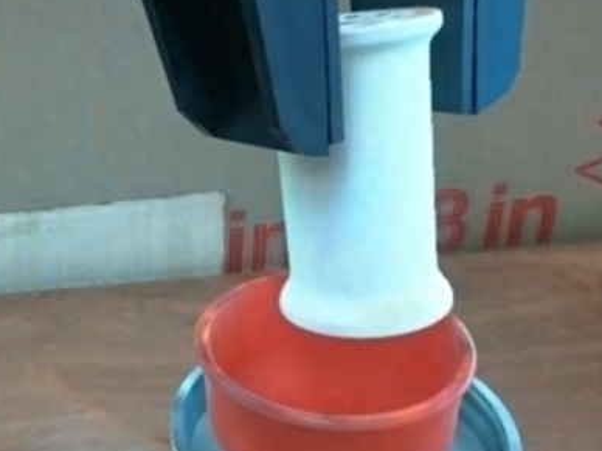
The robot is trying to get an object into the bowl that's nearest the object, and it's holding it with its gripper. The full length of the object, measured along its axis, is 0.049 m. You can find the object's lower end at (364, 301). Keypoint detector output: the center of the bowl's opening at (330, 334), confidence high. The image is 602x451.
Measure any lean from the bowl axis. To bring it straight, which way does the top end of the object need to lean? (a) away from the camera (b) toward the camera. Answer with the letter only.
b

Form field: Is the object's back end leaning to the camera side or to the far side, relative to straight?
The back end leans 7° to the far side.

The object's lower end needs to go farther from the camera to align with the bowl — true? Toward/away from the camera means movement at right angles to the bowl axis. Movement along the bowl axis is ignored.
No

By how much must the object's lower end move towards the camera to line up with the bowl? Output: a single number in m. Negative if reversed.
+0.0068

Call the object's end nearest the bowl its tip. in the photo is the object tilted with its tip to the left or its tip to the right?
right

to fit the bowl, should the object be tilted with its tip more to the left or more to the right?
left
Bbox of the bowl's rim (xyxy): [208, 274, 461, 413]
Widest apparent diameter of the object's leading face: 173 px
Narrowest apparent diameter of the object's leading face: 68 px
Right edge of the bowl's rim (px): (462, 346)
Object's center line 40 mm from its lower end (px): (348, 76)
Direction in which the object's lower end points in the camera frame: [0.15, 0.95, 0.28]
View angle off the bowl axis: 57 degrees
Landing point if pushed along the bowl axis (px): (363, 316)
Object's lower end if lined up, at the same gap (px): (330, 319)
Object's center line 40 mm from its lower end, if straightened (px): (378, 82)
